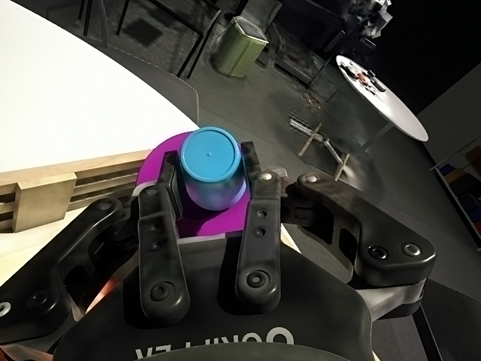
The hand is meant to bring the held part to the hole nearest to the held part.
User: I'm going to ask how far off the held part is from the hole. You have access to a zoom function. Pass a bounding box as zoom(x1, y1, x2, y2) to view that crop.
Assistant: zoom(150, 110, 310, 270)
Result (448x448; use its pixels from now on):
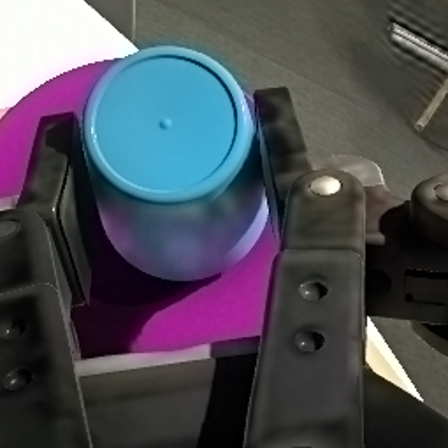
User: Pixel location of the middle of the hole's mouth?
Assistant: x=133, y=216
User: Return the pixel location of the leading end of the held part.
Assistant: x=184, y=196
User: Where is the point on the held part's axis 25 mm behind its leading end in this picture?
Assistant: x=176, y=167
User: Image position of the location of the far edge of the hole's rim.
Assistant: x=106, y=136
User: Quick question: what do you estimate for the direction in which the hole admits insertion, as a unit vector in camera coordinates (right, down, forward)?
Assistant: [-0.02, 0.27, 0.96]
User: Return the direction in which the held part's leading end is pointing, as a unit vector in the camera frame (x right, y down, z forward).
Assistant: [-0.01, 0.25, 0.97]
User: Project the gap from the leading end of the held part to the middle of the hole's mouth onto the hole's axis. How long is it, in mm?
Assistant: 3.3 mm
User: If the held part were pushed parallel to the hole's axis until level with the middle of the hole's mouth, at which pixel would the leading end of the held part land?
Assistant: x=185, y=200
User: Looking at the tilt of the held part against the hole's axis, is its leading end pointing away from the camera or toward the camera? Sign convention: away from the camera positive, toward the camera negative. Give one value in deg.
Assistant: +1
